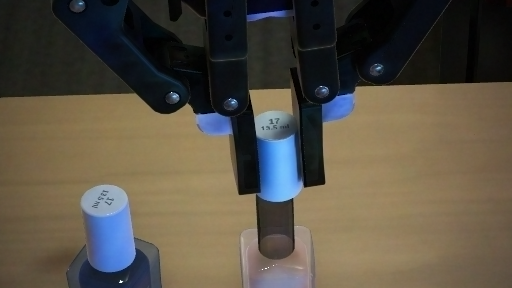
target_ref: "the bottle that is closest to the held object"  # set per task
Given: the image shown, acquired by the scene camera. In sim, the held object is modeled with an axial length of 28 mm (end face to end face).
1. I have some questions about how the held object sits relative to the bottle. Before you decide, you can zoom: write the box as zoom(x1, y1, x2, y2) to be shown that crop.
zoom(220, 120, 340, 240)
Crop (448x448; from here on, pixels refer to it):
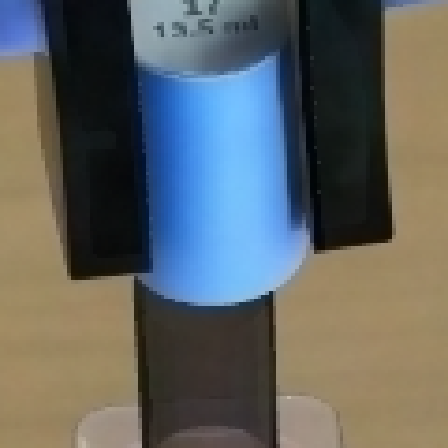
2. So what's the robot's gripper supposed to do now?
Shift the held object 1.3 mm to the left and 4.0 mm toward the viewer. Then slide it straight on.
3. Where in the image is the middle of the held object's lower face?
(215, 245)
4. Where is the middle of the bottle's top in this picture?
(203, 284)
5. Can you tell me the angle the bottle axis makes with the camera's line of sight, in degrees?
47°
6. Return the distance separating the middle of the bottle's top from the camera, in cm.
53.2 cm
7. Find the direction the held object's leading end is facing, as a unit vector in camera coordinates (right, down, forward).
[0.05, 0.76, 0.65]
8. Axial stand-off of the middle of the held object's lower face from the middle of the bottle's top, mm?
1.3 mm
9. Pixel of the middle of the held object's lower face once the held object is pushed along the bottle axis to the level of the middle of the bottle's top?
(215, 254)
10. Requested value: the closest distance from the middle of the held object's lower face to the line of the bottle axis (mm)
4.2 mm
